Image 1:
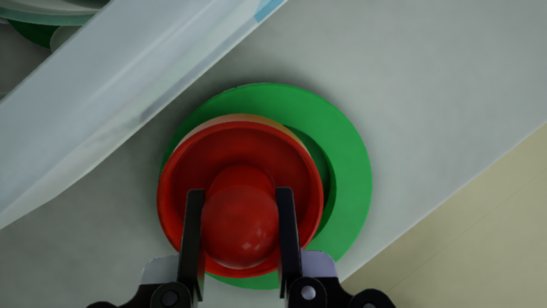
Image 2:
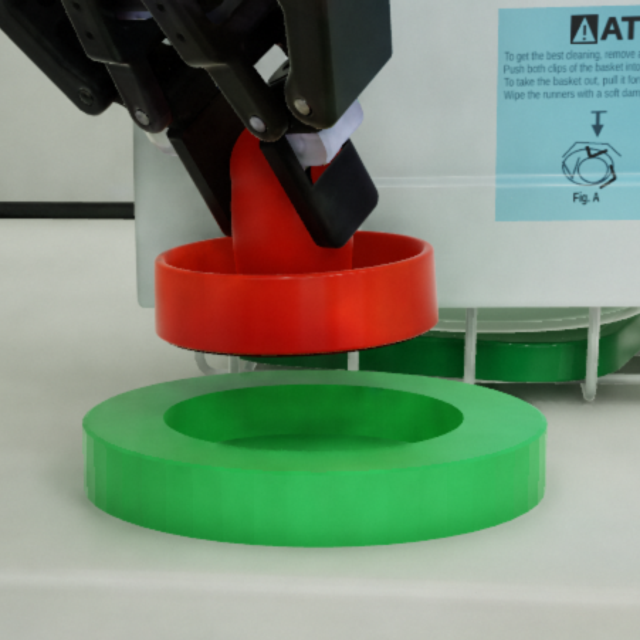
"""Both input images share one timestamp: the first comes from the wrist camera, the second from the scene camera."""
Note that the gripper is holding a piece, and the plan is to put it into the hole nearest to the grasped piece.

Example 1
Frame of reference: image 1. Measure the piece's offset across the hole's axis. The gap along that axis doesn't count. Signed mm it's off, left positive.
13.2 mm
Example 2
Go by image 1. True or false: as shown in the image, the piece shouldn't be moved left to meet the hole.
True
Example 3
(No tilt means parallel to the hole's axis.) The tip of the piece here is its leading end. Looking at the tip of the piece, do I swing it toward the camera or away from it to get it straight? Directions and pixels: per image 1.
Away
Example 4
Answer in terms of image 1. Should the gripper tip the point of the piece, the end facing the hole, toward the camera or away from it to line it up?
Away from it
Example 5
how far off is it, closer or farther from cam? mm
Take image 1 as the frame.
closer, 10.3 mm
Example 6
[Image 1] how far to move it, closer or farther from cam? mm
farther, 10.3 mm
